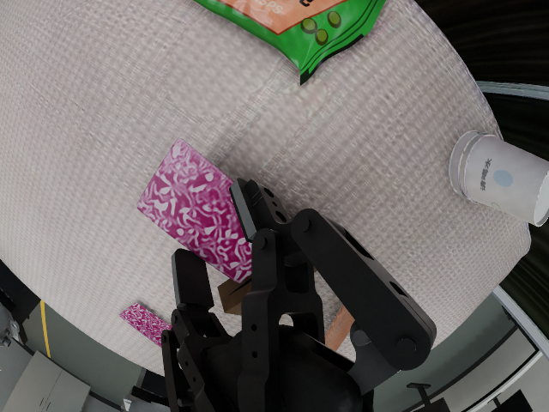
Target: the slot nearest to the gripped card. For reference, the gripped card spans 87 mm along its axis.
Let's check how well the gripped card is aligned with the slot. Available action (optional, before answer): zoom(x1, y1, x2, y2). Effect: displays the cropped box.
zoom(60, 100, 350, 390)
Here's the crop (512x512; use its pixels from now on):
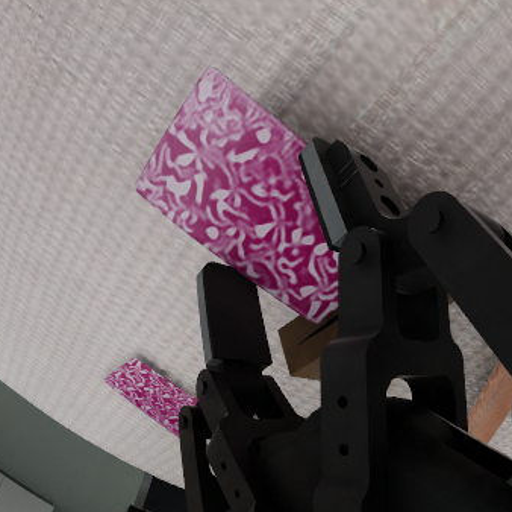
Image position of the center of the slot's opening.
[361, 300]
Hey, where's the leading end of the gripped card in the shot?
[365, 284]
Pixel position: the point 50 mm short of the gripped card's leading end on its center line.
[252, 200]
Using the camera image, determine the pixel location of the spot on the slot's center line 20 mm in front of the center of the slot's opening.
[329, 287]
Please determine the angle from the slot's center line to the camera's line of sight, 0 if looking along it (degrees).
37°
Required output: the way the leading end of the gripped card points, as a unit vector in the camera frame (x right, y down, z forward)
[0.73, 0.61, 0.30]
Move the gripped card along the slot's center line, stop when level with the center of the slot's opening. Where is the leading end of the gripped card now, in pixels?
[379, 291]
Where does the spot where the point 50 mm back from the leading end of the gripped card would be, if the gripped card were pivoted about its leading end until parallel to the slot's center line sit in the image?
[265, 234]
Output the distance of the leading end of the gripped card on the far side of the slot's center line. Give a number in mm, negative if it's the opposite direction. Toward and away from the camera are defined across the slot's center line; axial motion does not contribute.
-6.0
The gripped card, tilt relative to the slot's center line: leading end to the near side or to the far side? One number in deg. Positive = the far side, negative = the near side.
-27
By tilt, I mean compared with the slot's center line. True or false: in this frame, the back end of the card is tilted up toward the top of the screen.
True
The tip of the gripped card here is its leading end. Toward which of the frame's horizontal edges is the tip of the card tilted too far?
Toward the bottom edge
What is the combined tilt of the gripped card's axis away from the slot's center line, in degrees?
29°
